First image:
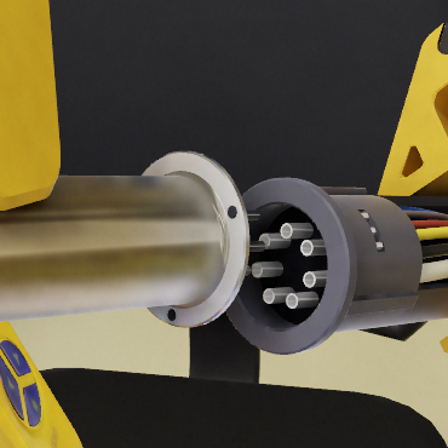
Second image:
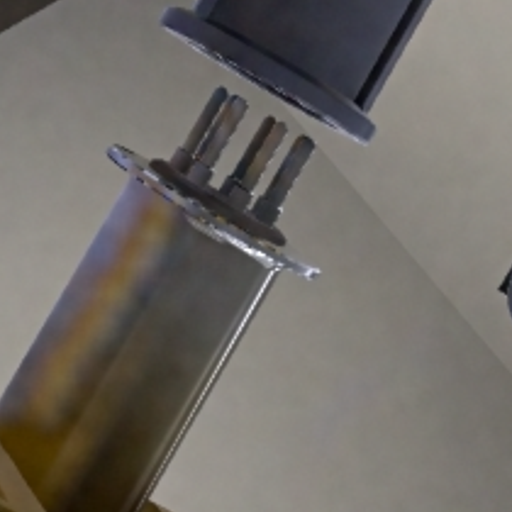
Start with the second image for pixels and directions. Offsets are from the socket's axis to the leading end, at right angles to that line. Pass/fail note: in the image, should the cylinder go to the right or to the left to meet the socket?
To the left

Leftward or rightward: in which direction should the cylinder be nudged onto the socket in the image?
Leftward

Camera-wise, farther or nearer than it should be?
Nearer

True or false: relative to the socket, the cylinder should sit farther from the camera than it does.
True

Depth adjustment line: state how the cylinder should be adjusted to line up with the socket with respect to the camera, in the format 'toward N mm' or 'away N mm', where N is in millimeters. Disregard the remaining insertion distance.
away 7.8 mm
